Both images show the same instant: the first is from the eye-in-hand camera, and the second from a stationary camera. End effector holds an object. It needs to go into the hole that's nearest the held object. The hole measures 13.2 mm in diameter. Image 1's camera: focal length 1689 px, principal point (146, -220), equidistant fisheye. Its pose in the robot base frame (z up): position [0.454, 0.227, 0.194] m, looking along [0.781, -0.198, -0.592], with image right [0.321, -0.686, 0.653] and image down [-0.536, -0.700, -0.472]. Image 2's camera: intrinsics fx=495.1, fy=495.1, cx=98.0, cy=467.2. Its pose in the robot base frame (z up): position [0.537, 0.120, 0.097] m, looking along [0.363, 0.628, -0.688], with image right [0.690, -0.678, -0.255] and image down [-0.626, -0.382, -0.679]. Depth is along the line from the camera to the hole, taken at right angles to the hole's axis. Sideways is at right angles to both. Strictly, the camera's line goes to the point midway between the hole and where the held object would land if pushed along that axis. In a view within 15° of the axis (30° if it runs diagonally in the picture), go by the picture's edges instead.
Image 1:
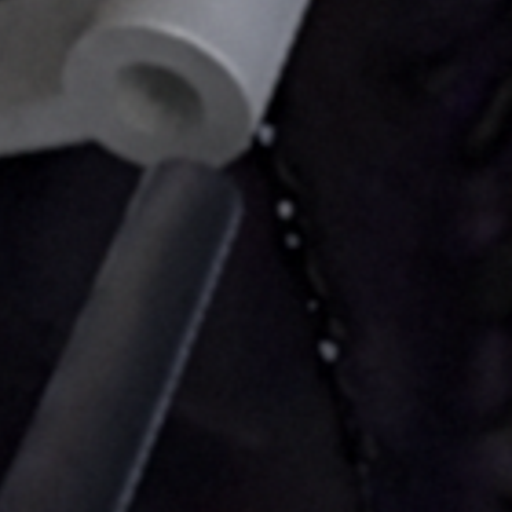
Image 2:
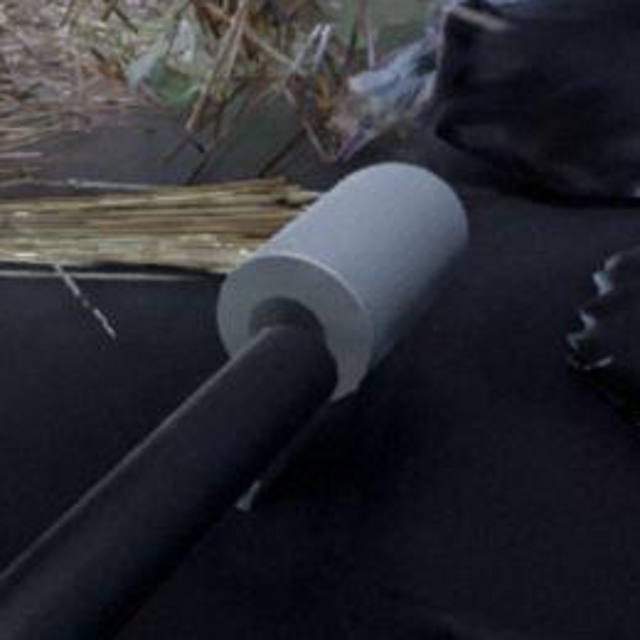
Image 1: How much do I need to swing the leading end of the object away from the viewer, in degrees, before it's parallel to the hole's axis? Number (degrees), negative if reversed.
-0.1
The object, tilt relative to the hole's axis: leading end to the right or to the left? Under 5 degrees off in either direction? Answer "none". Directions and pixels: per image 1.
none
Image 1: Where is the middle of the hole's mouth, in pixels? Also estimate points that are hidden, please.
(156, 101)
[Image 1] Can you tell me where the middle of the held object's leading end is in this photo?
(193, 193)
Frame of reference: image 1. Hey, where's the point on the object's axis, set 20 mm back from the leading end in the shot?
(141, 316)
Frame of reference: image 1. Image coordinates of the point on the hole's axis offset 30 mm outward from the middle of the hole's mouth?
(72, 275)
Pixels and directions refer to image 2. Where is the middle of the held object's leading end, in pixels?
(292, 367)
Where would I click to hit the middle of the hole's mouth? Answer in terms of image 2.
(285, 336)
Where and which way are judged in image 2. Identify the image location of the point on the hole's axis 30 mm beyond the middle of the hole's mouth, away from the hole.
(159, 457)
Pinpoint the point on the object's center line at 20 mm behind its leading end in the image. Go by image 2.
(196, 463)
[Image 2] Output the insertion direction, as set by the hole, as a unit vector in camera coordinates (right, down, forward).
[0.69, -0.63, 0.36]
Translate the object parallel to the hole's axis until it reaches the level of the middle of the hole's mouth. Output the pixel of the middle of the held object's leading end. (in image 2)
(337, 321)
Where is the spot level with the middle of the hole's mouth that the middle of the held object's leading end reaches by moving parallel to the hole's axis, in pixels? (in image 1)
(220, 128)
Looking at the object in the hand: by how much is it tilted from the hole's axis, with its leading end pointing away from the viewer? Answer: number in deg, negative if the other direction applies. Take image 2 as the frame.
0.4
